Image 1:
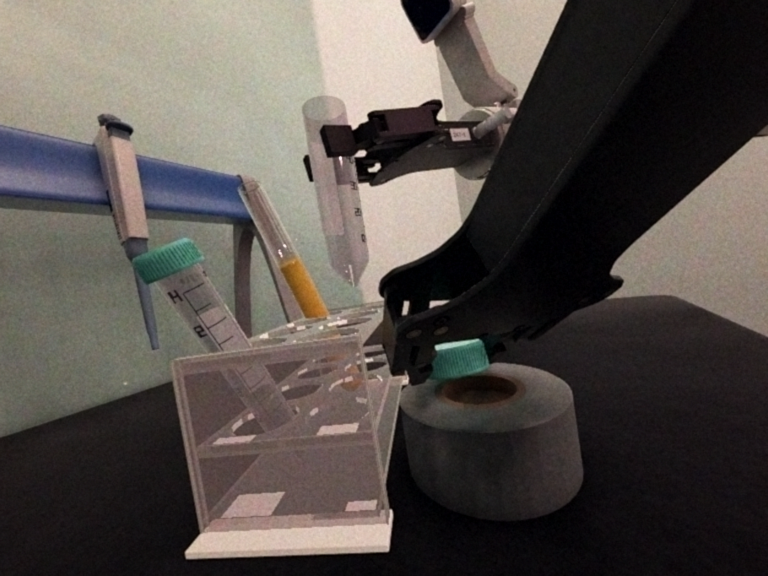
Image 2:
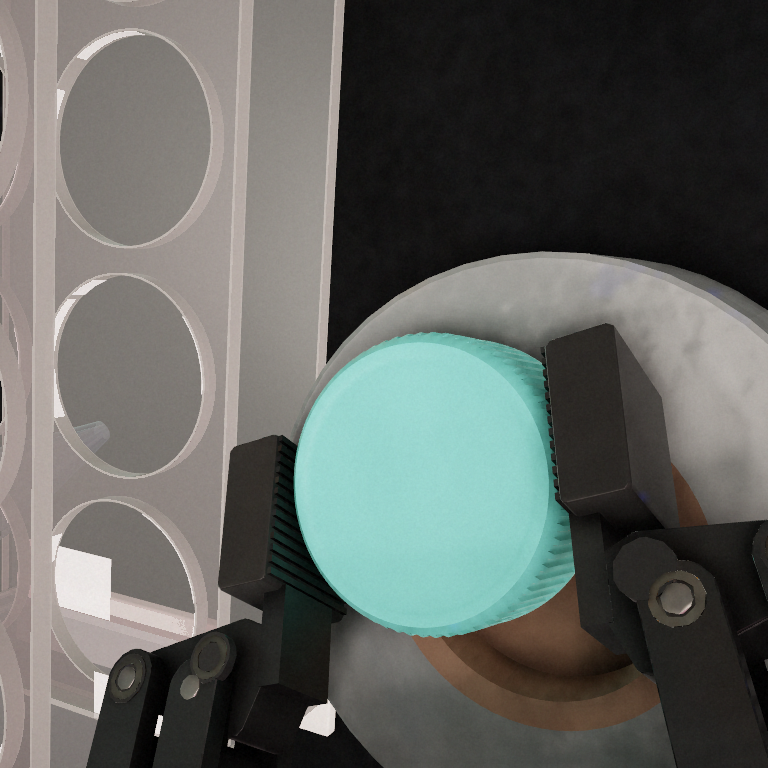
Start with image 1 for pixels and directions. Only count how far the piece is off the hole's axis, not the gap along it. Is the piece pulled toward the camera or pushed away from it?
pushed
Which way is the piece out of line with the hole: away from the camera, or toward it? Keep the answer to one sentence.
It is out of line away from the camera.
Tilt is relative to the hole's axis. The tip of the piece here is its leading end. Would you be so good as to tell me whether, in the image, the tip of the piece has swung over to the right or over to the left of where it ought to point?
It has swung 5° over to the right.
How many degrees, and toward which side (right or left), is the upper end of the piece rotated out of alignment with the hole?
5° to the left
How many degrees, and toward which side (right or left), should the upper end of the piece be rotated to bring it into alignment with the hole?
5° to the right
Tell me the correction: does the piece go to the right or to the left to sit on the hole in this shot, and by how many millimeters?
To the right, 9.5 millimeters
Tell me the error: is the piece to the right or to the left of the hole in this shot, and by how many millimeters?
To the left, 9.5 millimeters
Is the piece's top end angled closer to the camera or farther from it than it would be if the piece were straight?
It's angled farther from the camera.
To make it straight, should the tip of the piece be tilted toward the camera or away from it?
The tip should be tilted 9° away from the camera.
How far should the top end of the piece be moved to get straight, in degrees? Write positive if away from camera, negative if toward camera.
-9°
